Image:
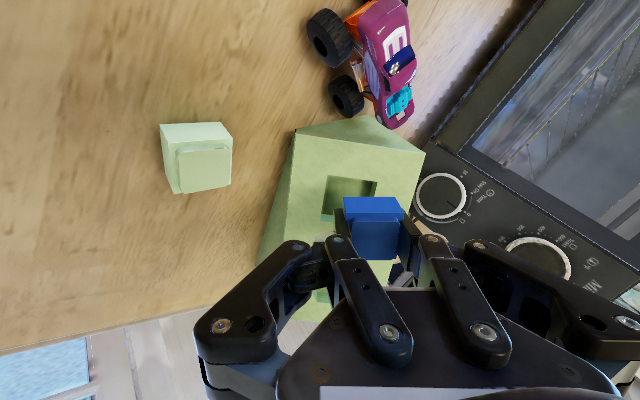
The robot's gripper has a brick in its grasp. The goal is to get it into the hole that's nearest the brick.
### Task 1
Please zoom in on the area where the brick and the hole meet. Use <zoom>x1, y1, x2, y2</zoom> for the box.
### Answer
<zoom>260, 120, 420, 280</zoom>
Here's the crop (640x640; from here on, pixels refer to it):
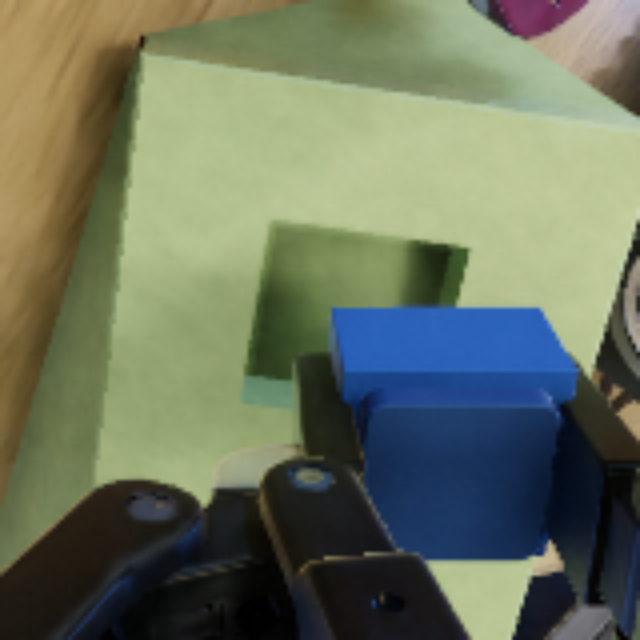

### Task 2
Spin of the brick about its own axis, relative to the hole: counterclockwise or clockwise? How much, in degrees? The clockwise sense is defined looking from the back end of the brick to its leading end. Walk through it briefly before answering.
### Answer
Across its leading end, its midline runs from [325, 397] to [527, 397]
Matched to the hole, that would run from [327, 385] to [525, 410]
So it's rolled about 8° counterclockwise
=> counterclockwise, 8°

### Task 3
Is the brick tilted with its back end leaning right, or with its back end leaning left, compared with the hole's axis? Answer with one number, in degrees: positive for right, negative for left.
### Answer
-2

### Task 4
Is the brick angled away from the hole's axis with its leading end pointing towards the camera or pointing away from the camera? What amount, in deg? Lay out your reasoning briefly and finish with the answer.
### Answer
If it were straight, the brick would be seen about 28° from end-on
It's seen about 33° from end-on
Its back end leans 33 - 28 = 5° away from the camera, so its leading end points towards the camera
=> towards, 5°

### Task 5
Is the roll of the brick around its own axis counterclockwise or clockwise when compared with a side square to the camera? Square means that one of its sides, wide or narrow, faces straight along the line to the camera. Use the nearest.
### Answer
clockwise

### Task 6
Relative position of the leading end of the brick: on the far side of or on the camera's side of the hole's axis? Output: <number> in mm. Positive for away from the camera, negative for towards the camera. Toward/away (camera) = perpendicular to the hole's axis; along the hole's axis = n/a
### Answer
4.5

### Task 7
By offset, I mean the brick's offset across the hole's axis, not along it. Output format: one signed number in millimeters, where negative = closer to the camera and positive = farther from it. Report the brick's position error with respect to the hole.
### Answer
4.5

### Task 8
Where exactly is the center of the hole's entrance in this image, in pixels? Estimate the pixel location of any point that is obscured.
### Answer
[352, 327]

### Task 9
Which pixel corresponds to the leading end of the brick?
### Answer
[427, 397]

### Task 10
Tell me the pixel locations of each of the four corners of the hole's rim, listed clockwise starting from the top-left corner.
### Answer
[270, 219], [471, 247], [427, 427], [239, 403]

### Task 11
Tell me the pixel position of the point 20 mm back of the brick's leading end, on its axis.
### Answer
[450, 471]

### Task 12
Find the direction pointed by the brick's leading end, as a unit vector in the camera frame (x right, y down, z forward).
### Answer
[-0.01, -0.46, 0.89]

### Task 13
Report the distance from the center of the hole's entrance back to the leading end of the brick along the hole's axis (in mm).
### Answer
25.7 mm

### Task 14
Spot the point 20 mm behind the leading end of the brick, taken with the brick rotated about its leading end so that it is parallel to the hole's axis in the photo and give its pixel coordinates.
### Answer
[451, 460]

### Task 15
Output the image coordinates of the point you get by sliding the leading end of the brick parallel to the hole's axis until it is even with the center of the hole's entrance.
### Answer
[402, 334]

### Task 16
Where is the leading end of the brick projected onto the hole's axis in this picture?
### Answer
[370, 389]

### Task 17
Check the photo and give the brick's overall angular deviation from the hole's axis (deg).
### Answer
5°
